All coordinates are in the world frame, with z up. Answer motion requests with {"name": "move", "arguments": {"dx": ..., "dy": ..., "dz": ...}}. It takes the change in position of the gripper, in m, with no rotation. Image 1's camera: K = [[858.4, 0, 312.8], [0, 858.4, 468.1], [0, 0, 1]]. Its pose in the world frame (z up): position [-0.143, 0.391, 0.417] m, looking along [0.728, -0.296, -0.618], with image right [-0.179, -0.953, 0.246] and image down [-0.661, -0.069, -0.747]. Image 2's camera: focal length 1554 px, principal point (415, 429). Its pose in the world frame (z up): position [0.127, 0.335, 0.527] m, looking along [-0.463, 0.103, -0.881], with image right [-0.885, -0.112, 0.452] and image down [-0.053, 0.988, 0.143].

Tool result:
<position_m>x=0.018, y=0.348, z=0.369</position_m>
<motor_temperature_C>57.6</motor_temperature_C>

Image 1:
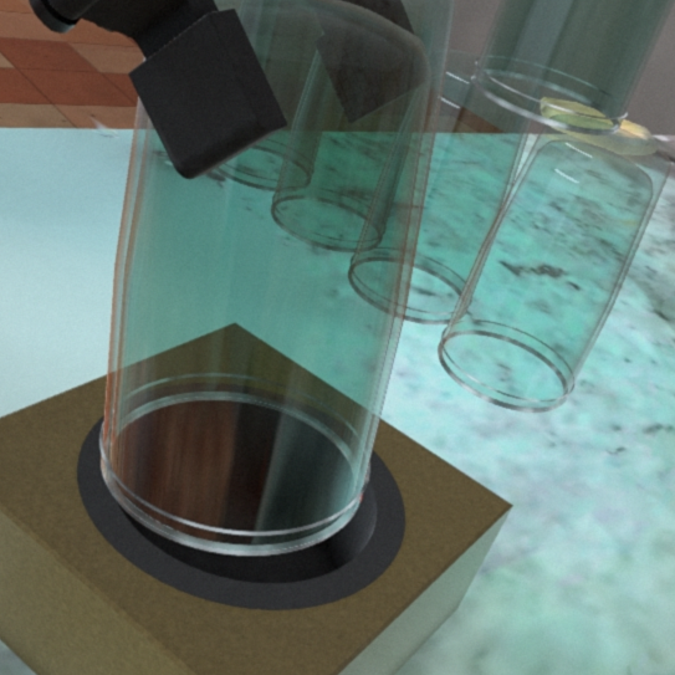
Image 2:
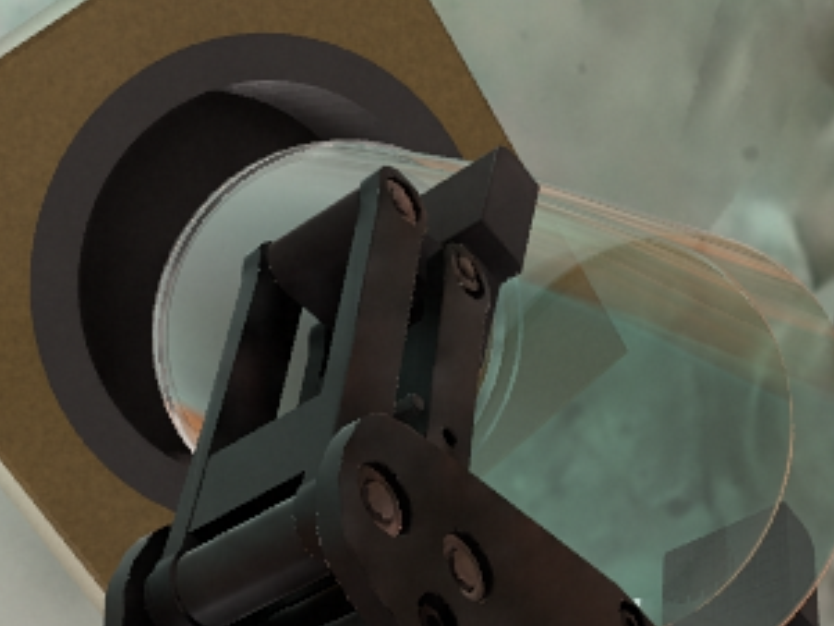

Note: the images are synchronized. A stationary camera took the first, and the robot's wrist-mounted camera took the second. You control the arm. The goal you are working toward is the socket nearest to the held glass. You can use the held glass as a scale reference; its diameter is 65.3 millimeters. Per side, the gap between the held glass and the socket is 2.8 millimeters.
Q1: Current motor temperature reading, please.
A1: 57.6 C
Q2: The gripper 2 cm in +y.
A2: {"name": "move", "arguments": {"dx": 0.000, "dy": 0.020, "dz": 0.000}}
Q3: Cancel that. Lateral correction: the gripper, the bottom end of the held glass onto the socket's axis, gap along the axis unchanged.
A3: {"name": "move", "arguments": {"dx": 0.007, "dy": -0.006, "dz": 0.000}}
